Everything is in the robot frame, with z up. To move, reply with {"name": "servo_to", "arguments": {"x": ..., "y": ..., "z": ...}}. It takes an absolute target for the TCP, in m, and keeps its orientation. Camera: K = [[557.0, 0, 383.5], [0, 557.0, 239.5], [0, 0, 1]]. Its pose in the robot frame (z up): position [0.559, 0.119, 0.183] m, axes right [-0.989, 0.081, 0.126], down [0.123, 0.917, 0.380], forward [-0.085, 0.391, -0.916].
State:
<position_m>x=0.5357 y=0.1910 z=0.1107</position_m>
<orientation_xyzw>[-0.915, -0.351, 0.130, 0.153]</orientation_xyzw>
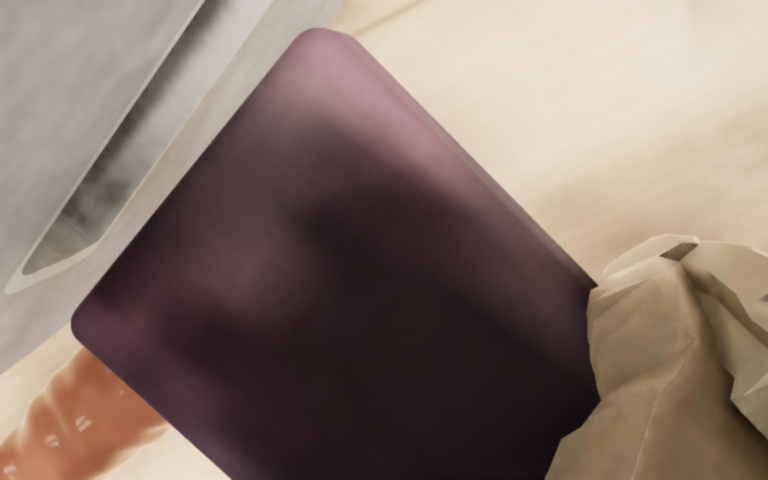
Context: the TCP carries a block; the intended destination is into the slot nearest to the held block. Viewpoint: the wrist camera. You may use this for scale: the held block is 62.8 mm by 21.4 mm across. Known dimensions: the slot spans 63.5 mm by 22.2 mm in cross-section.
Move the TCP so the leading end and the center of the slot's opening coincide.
{"name": "servo_to", "arguments": {"x": 0.5411, "y": 0.1822, "z": 0.1037}}
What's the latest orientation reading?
[-0.915, -0.351, 0.130, 0.153]
